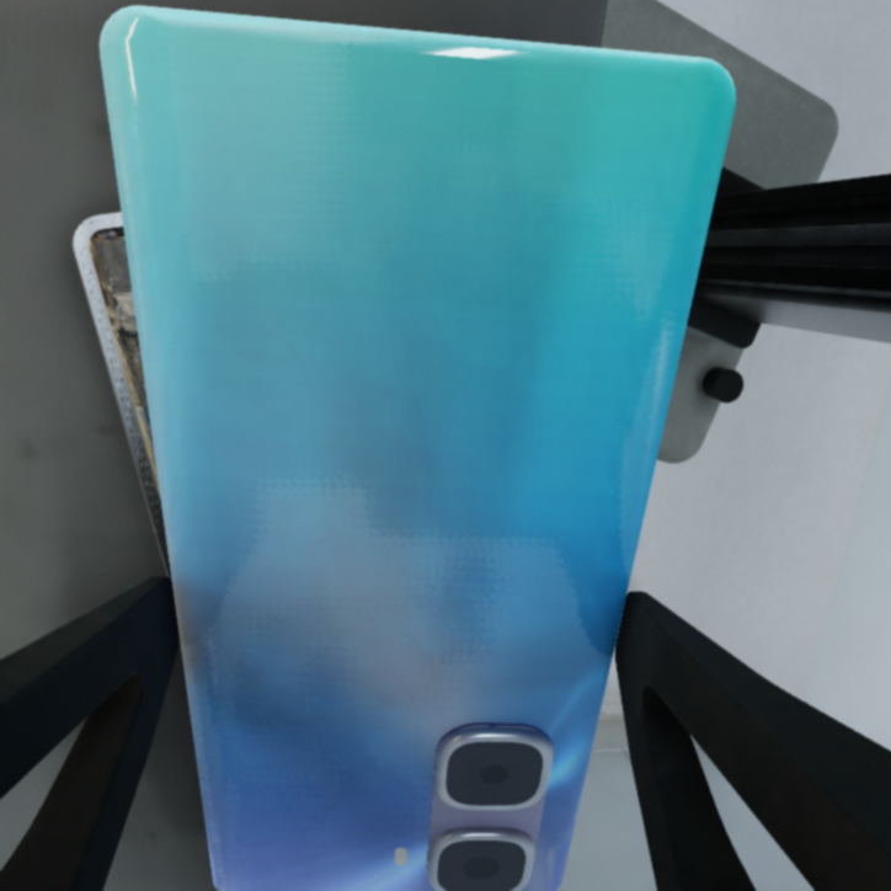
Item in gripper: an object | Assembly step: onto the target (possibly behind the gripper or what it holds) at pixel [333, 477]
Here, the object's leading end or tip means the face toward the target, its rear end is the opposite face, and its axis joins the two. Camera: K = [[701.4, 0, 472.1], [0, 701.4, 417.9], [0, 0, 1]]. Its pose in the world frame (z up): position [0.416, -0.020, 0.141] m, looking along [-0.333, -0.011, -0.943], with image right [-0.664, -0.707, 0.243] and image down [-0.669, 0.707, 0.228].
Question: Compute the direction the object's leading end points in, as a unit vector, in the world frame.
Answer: [0.03, -0.29, -0.96]
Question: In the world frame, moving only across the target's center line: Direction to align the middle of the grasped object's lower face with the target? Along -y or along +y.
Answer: -y
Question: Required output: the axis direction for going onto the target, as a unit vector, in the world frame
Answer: [0.00, 0.00, -1.00]
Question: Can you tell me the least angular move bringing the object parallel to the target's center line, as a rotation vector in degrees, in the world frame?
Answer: [17, 1, 0]
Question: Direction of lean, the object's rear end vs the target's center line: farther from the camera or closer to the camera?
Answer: farther
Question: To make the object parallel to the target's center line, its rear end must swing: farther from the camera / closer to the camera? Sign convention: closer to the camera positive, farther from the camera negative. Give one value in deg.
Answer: 10
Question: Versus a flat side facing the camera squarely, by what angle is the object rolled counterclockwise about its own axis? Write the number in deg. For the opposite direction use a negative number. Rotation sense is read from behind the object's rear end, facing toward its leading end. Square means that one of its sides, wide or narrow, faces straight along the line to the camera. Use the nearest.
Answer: 1
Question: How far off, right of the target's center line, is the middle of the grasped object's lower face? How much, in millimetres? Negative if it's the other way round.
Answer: 6.6
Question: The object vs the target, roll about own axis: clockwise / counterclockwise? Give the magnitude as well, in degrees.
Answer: clockwise, 11°
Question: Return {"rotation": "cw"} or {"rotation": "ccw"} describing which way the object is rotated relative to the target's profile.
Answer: {"rotation": "cw"}
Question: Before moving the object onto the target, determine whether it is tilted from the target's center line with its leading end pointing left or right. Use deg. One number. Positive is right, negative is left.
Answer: 14
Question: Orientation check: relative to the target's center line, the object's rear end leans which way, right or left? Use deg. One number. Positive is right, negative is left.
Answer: -14
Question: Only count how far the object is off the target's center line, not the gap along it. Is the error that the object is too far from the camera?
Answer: Yes
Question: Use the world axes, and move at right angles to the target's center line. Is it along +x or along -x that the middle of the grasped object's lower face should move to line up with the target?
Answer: +x
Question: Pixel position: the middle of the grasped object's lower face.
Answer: (403, 598)
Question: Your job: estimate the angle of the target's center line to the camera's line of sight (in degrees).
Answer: 18°
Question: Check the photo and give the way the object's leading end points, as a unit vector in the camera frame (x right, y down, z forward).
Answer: [-0.04, -0.44, 0.90]
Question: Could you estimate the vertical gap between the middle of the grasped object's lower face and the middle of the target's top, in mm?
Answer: 29.8 mm
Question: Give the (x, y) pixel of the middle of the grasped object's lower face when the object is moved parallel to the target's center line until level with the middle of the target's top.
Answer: (381, 528)
